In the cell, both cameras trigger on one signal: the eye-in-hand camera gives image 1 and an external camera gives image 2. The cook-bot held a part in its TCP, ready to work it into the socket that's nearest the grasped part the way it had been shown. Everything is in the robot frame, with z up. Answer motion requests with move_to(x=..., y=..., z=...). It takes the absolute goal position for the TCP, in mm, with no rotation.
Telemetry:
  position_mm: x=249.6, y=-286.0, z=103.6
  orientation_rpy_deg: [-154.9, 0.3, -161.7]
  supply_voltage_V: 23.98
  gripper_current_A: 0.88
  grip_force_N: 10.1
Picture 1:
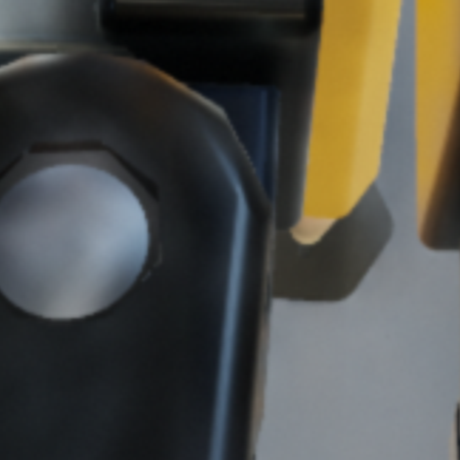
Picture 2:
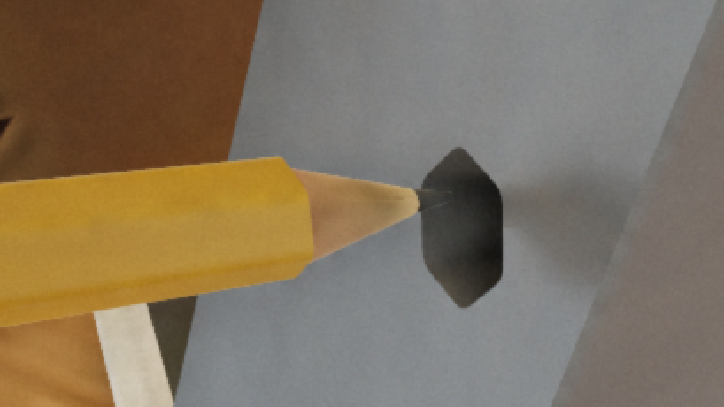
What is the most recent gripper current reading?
0.88 A

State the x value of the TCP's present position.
249.6
